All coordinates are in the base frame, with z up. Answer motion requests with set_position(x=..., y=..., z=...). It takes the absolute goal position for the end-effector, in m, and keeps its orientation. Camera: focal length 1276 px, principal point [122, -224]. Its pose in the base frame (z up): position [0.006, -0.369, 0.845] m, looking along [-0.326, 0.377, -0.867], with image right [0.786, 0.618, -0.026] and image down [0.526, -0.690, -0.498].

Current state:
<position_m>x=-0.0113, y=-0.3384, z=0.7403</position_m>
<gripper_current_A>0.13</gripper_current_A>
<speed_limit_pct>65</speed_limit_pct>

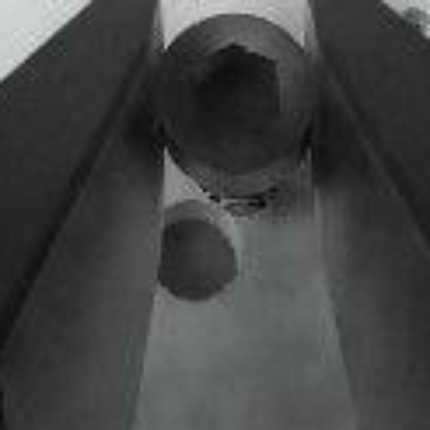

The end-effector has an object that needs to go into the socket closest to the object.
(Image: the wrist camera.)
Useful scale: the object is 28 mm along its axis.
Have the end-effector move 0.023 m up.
set_position(x=-0.0113, y=-0.3384, z=0.7633)

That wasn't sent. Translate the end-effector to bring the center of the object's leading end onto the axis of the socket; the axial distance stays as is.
set_position(x=-0.0106, y=-0.3465, z=0.7403)
